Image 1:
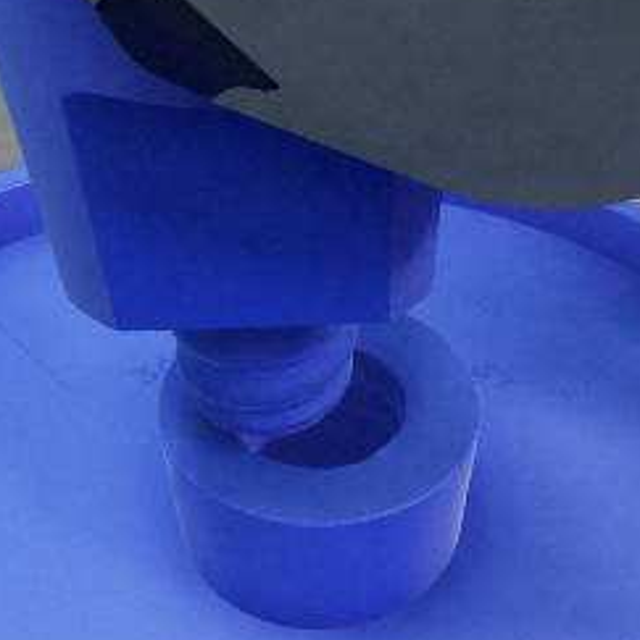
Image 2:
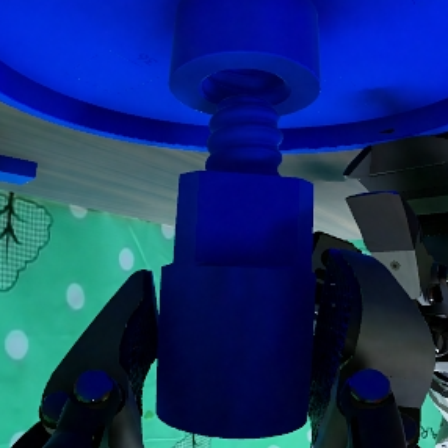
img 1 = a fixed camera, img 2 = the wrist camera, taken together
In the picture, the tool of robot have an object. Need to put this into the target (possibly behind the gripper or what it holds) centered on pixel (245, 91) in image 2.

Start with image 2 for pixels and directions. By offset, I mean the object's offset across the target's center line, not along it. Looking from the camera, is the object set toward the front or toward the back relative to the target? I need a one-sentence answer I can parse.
It is set toward the back.
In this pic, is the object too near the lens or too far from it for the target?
Too far
